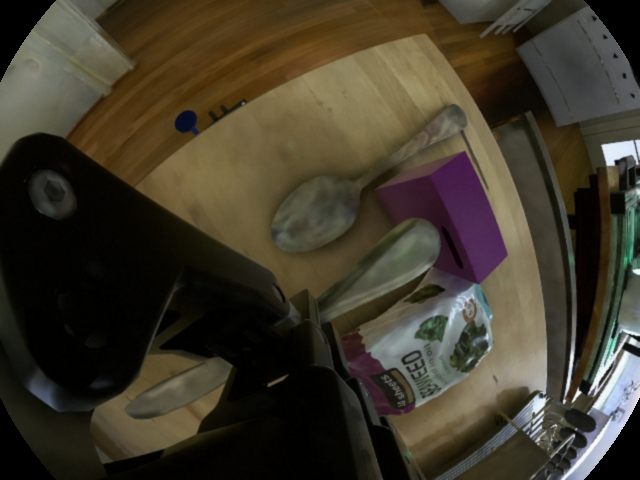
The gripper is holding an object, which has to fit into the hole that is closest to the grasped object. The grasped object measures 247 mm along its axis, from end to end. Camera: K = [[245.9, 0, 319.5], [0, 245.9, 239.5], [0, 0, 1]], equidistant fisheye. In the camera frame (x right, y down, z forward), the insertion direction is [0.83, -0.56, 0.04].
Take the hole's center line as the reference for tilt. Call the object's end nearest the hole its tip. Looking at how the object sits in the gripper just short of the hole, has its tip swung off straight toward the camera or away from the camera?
Its tip has swung 4° toward the camera.
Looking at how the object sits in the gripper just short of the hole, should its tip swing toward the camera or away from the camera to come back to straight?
Its tip should swing 4° away from the camera.
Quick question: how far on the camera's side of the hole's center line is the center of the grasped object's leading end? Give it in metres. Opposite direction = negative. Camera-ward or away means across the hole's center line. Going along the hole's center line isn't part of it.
0.011
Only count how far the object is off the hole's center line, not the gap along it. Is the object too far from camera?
No
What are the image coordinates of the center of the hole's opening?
(452, 248)
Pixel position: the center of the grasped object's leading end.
(436, 230)
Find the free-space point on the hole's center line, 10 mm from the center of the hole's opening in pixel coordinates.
(439, 259)
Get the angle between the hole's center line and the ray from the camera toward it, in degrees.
64 degrees
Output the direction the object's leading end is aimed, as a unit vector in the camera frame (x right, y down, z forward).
[0.82, -0.57, -0.03]
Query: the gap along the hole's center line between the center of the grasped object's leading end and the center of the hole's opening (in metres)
0.006 m
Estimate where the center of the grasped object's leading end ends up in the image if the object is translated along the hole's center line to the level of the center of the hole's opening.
(446, 223)
